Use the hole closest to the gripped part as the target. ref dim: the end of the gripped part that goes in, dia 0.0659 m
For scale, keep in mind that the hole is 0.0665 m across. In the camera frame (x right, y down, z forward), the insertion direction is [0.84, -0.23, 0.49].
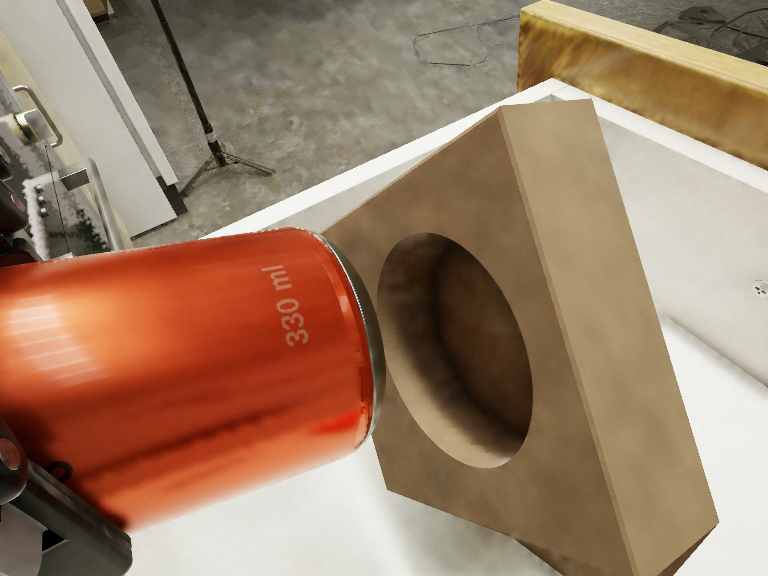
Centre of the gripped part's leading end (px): [343, 334]
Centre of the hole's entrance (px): [440, 350]
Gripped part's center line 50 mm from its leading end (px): [160, 380]
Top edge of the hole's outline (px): [402, 238]
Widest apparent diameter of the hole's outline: 247 px
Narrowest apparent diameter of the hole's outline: 136 px
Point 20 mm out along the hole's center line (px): [379, 373]
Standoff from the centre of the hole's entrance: 19 mm
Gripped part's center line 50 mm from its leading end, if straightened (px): [162, 389]
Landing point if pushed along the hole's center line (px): [396, 317]
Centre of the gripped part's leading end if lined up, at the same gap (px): [383, 371]

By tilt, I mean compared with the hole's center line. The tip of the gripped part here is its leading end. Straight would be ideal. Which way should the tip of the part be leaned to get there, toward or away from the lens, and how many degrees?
Away from the lens, 2°

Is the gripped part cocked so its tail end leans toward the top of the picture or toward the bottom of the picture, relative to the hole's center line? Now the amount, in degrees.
Up, 3°

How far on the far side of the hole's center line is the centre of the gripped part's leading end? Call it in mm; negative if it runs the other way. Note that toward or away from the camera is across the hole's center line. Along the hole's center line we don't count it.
17

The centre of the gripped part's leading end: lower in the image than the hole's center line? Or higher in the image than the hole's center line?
Higher

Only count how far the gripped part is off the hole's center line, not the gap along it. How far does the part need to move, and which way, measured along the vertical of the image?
13 mm toward the bottom
